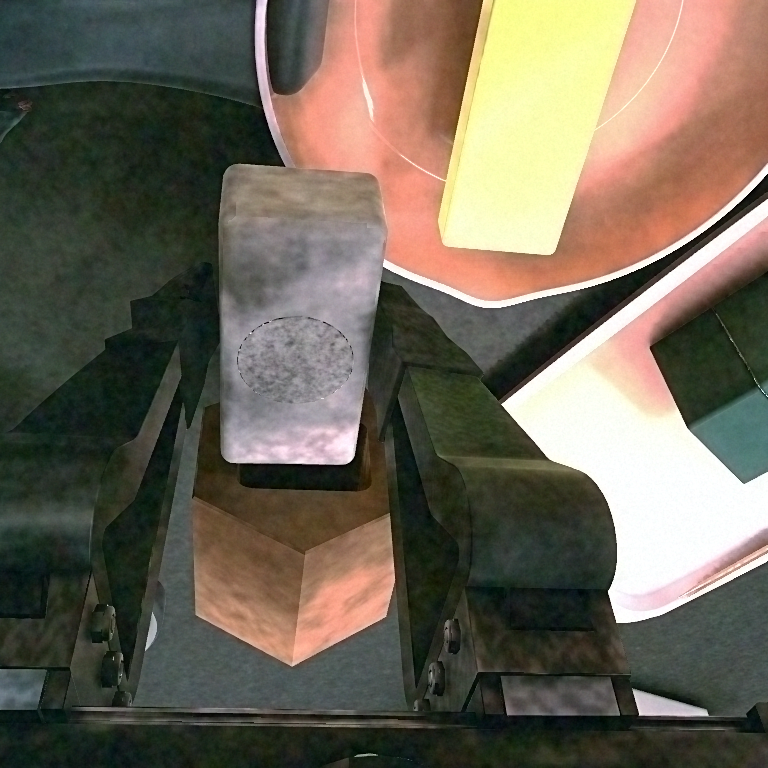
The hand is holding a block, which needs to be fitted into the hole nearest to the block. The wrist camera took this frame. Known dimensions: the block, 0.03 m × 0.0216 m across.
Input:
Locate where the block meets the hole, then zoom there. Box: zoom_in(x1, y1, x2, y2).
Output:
zoom_in(20, 120, 480, 580)
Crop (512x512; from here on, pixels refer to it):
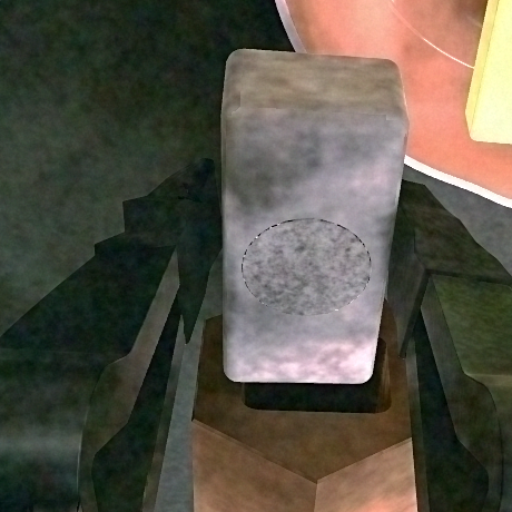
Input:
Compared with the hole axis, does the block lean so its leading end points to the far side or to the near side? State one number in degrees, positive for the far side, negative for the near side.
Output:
-0.1
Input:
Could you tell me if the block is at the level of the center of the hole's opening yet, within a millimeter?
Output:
no
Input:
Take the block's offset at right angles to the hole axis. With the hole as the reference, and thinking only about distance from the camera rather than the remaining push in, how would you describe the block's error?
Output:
Further from the camera than the target
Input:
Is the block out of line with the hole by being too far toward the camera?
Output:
No
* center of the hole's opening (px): (317, 370)
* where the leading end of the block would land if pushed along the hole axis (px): (297, 363)
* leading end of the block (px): (298, 350)
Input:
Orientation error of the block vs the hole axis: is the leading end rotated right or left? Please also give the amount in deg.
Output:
right, 0.5°
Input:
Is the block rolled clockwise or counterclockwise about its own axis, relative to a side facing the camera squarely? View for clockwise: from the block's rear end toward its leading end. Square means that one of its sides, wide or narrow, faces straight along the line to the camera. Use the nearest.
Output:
counterclockwise
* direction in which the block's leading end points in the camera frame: [-0.12, 0.73, 0.67]
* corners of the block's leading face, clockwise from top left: (229, 314), (364, 318), (370, 388), (224, 386)
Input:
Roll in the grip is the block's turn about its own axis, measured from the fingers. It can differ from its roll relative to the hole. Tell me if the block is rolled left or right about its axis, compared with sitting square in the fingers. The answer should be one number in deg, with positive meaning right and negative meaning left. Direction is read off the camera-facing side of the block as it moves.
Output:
1.1
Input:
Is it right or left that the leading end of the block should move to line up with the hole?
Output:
right
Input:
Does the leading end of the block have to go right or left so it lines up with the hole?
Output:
right
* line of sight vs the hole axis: 42.7°
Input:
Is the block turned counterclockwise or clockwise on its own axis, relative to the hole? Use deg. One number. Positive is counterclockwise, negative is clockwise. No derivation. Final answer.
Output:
1.1
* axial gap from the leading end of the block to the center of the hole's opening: 4 mm
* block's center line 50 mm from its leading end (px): (311, 150)
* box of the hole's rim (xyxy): [240, 330, 392, 414]
